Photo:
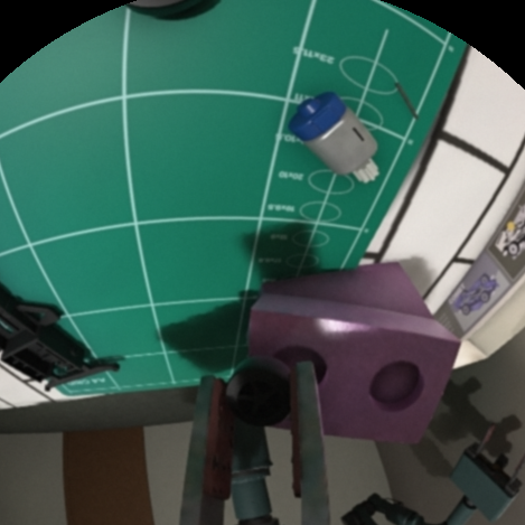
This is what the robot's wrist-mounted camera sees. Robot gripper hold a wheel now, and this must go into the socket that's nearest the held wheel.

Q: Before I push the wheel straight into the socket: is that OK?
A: Not yet. Tilt the wheel's rear end 4° away from the camera, pivoting on its leading end. Move the wheel 12 mm right. Then slide it straight in.
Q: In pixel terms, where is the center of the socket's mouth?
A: (296, 374)
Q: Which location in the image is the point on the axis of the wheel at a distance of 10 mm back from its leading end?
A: (259, 398)
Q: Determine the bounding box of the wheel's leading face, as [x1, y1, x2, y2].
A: [232, 354, 296, 411]
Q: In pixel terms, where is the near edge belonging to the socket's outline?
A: (303, 346)
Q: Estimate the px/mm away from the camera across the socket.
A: 2.1
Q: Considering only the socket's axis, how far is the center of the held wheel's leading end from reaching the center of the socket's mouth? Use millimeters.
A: 15 mm
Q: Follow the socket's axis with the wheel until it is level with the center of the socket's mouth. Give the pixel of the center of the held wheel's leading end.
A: (270, 366)
